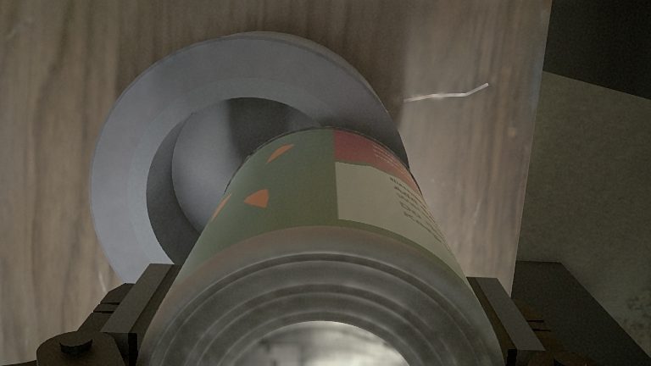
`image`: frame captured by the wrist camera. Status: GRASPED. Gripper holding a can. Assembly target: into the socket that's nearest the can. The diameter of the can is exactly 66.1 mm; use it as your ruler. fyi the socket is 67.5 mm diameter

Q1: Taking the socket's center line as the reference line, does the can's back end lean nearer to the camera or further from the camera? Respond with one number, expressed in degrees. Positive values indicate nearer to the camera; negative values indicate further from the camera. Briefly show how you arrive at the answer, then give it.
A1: Leading end at (323, 228)
50 mm back along its center line: (322, 292)
If it were straight, that would be at (322, 294)
The difference has a component of 1.2 px nearer to the camera
At about 3.79 px/mm, that's 1.2 / 3.79 = 0.3 mm
Its back end leans asin(0.3 / 50) = 0° that way
Answer: 0
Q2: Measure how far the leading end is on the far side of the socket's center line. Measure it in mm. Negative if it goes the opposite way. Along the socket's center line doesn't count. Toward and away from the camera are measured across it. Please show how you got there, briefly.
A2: Leading end at (323, 228), socket at (250, 201)
Gap along the axis ≈ 5.0 mm
Pushed straight in, it lands at (323, 223)
Its miss has a component of 7.9 px further from the camera
Scale that way ≈ 2.94 px/mm
Offset = 7.9 / 2.94 = 2.7 mm
Answer: 2.7
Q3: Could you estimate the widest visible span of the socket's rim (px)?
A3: 210 px
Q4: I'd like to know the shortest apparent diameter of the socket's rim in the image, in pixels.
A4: 198 px
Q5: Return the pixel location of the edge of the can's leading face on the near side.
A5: (343, 127)
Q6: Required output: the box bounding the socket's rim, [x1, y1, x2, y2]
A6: [146, 97, 354, 297]
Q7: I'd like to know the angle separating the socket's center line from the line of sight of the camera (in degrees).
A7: 18°
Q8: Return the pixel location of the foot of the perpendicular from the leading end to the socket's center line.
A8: (248, 206)
